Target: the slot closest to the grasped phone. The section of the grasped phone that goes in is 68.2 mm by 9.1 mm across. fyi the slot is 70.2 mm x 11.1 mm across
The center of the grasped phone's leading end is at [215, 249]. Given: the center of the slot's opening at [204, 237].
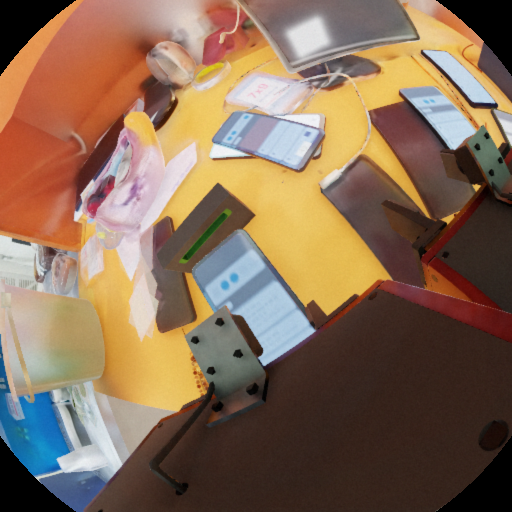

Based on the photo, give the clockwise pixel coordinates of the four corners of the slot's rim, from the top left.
[223, 212], [228, 215], [188, 260], [181, 258]
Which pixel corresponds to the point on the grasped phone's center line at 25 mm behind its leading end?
[229, 269]
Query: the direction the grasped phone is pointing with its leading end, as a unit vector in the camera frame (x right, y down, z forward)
[-0.56, -0.75, 0.35]
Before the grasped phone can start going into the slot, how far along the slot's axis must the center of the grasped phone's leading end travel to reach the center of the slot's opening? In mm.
30.3 mm
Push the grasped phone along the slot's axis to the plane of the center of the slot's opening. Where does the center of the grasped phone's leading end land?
[201, 228]
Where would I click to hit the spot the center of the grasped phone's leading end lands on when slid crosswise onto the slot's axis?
[218, 257]
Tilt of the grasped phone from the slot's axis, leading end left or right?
right
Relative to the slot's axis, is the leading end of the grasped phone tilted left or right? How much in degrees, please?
2.4° right
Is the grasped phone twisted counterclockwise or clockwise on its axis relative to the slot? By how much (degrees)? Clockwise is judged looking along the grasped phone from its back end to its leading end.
6.0° clockwise
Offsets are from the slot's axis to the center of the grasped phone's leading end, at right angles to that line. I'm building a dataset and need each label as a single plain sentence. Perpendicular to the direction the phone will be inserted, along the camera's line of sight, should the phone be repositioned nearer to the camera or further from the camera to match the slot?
It should be repositioned further from the camera.
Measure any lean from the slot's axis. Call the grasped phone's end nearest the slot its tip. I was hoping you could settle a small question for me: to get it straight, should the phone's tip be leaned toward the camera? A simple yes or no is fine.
No
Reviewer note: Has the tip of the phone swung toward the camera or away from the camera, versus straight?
The tip has swung 2.5° toward the camera.
